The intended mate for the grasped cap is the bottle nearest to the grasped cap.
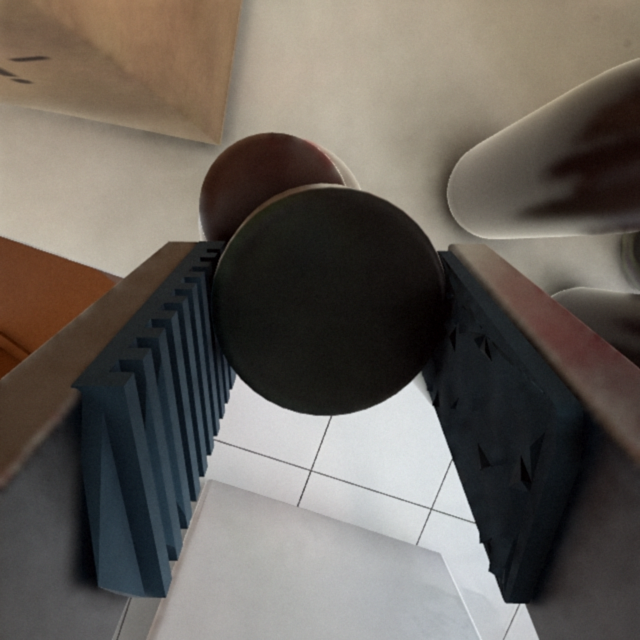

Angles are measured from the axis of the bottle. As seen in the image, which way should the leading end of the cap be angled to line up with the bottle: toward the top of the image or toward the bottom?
bottom

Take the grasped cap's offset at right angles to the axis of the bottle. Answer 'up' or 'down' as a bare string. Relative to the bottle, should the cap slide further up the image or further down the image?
up

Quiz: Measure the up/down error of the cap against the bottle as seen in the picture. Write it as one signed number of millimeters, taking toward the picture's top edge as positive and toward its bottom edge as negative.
-12 mm

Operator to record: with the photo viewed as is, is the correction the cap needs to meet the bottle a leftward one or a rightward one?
Leftward

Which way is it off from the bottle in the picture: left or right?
Right

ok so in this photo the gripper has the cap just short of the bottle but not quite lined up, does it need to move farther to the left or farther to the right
farther to the left

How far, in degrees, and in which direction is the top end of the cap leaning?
3° to the right

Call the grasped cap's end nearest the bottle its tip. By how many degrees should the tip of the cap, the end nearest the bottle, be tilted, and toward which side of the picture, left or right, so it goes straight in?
3° to the right
